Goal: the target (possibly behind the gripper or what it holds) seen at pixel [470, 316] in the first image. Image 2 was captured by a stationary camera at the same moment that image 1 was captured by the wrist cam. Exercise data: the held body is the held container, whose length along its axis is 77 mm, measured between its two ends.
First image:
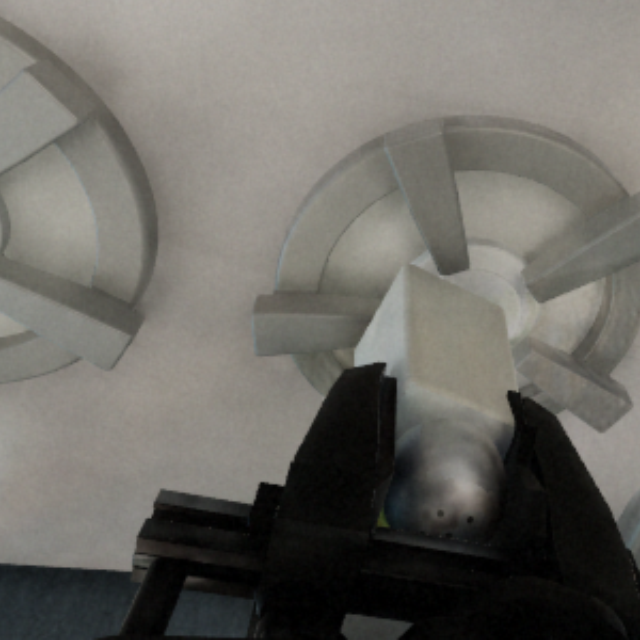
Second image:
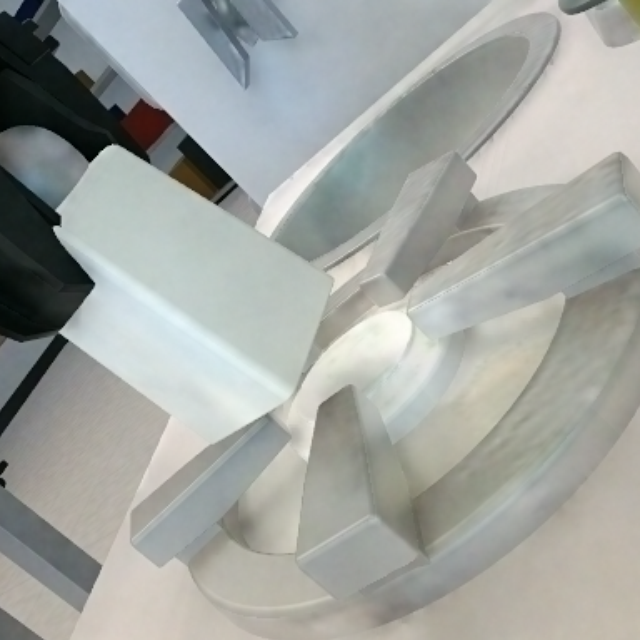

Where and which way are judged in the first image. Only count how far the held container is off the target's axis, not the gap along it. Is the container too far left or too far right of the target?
left

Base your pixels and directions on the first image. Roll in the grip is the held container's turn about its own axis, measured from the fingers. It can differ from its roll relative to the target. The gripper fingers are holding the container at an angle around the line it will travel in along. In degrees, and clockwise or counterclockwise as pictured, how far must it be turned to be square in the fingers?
12.8 degrees, counterclockwise

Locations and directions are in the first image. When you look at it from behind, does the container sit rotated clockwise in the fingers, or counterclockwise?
clockwise

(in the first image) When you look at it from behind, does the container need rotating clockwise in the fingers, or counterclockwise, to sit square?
counterclockwise

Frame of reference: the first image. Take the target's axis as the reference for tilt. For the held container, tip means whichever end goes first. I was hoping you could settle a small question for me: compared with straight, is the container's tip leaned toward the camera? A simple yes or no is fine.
No

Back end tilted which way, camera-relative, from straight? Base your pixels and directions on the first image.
Toward the camera.

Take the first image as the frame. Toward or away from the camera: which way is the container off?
Toward the camera

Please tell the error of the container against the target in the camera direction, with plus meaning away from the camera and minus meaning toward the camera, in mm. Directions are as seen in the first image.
-10.5 mm
